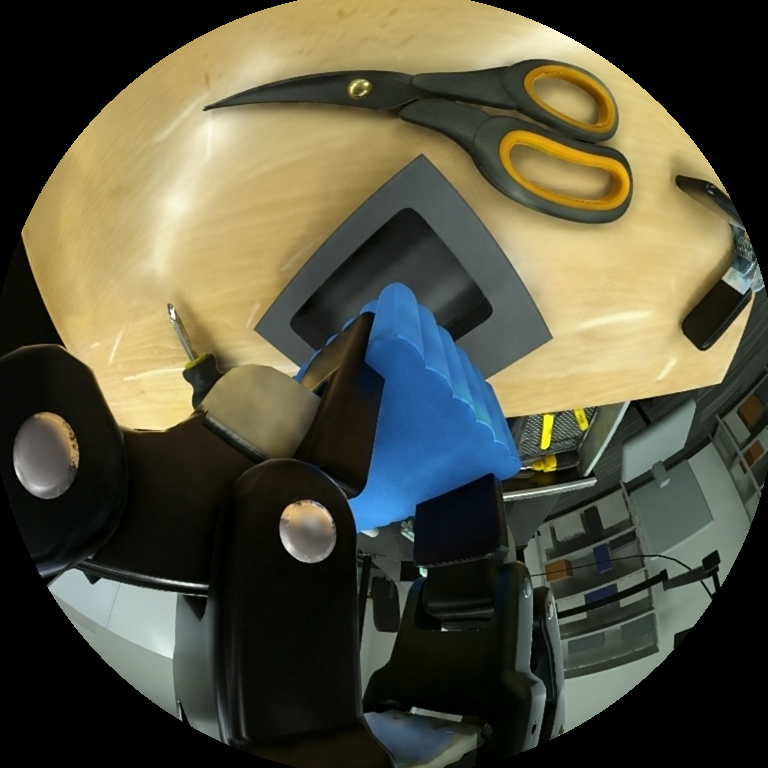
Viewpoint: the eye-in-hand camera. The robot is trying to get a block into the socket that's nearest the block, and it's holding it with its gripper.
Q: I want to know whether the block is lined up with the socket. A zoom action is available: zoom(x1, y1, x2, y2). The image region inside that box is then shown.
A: zoom(200, 100, 590, 490)
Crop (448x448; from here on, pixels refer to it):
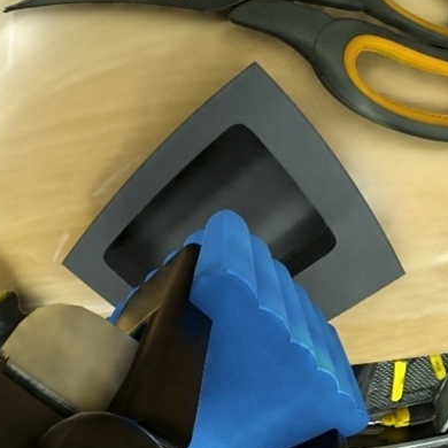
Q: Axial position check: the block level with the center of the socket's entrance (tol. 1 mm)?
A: No
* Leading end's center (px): [198, 345]
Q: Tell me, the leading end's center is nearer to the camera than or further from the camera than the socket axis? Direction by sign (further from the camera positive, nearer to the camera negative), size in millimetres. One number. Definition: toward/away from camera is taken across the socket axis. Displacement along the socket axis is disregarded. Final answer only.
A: 13.7
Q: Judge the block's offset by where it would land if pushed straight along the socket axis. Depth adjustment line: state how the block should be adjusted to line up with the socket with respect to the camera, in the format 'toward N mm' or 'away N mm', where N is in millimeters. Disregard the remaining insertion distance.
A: toward 13.7 mm
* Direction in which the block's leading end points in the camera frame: [0.06, -0.61, 0.79]
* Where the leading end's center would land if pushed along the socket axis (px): [209, 284]
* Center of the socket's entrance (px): [213, 249]
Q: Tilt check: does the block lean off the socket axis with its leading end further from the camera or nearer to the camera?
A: Further
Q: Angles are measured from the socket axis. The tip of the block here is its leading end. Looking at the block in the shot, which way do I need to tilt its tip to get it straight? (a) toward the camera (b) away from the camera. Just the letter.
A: a
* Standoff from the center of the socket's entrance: 30.3 mm
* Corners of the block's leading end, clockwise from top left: [72, 351], [227, 201], [342, 336], [182, 425]
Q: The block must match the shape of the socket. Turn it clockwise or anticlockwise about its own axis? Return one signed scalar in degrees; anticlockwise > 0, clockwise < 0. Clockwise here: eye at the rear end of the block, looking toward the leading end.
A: 0
